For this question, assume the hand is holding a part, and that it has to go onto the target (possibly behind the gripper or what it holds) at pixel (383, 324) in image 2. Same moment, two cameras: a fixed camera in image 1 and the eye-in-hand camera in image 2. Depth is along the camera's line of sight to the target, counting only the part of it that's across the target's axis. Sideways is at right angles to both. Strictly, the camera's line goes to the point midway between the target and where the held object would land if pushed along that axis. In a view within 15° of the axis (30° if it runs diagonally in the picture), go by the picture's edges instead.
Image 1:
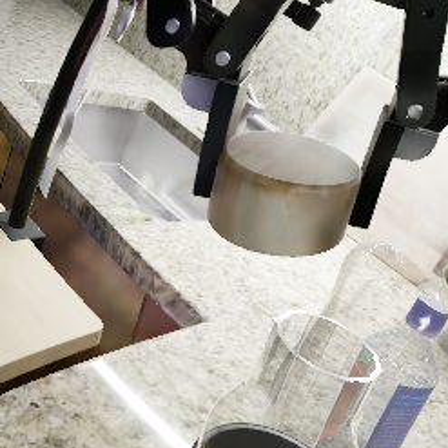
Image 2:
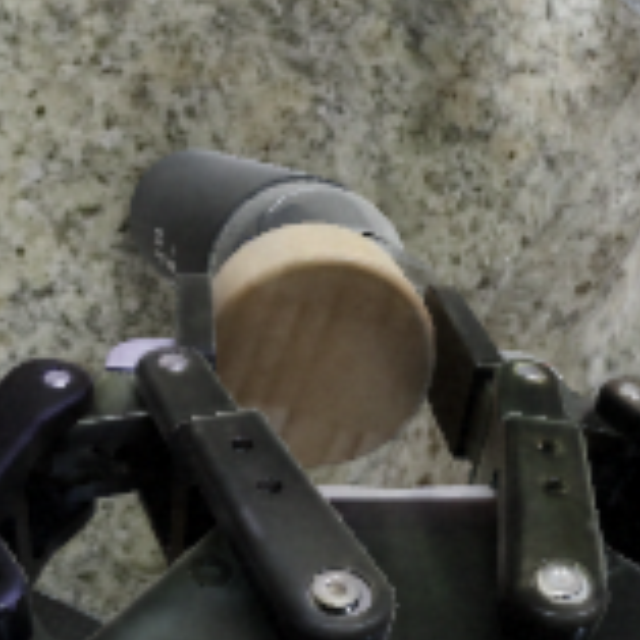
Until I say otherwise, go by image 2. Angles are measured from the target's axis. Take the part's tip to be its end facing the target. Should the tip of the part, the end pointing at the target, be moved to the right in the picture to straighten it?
No
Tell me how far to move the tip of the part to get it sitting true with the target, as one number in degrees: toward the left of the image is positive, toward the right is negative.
14°
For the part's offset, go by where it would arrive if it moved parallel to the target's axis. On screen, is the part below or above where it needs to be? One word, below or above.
above
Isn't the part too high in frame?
Yes
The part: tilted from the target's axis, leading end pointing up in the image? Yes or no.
yes
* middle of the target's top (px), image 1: [329, 344]
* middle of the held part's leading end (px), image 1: [276, 221]
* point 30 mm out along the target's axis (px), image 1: [368, 271]
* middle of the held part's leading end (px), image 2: [307, 325]
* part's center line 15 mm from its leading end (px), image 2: [316, 353]
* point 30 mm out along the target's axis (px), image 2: [437, 356]
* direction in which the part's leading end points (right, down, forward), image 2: [0.01, -0.39, 0.92]
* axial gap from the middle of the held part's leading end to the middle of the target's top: 2.92 cm
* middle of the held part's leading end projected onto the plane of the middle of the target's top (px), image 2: [266, 295]
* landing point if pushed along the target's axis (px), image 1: [241, 296]
